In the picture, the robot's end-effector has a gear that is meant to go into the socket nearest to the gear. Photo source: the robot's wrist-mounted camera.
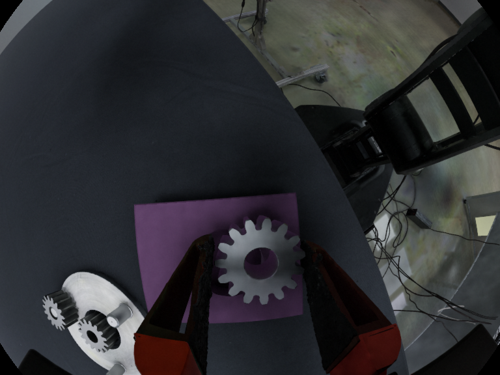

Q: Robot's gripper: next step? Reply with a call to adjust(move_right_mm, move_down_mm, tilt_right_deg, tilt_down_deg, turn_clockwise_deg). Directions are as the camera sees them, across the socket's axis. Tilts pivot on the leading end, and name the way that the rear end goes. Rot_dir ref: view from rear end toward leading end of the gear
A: adjust(-17.3, 11.3, -2, -2, 0)
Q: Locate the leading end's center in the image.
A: (256, 252)
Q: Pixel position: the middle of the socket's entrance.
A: (227, 264)
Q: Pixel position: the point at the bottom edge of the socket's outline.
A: (228, 296)
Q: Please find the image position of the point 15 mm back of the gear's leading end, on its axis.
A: (259, 258)
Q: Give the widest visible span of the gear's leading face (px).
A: 74
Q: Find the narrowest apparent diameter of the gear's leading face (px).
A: 70
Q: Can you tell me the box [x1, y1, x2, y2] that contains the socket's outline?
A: [192, 229, 263, 296]
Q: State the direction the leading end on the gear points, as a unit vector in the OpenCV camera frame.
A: [-0.07, 0.09, 0.99]
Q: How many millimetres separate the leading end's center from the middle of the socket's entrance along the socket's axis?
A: Can't tell exactly from nearly end-on: roughly 6 to 21 mm. A look from the side would settle it.
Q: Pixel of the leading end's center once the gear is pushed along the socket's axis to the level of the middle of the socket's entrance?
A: (254, 247)
